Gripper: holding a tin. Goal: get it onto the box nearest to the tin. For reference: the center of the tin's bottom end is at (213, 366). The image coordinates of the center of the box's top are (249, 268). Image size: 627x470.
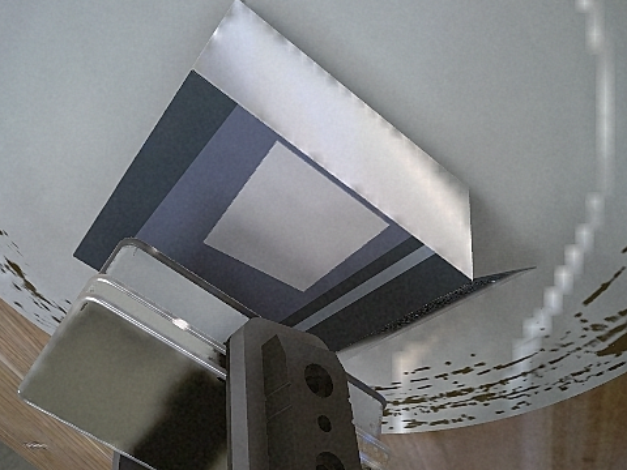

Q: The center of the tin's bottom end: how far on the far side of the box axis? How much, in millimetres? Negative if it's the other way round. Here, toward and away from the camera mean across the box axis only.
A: +8.9
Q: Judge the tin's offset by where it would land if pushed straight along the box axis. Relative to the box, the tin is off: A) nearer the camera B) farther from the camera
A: B
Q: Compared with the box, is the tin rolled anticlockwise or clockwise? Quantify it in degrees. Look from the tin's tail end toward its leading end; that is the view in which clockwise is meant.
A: Anticlockwise, 1.5°
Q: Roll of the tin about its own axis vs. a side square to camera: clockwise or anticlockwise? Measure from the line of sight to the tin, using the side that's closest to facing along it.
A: Clockwise
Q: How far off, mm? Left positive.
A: 1.0 mm
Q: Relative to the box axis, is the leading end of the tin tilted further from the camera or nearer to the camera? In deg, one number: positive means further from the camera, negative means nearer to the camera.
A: +4.8
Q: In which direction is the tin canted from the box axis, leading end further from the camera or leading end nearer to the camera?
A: Further
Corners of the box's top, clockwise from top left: (190, 66), (479, 283), (283, 383), (69, 256)
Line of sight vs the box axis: 48.6°
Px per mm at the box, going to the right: 3.7
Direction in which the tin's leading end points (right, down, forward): [0.25, -0.68, 0.69]
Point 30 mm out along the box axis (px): (220, 358)
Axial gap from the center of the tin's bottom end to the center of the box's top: 27.5 mm
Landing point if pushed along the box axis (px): (239, 286)
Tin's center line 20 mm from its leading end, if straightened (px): (189, 439)
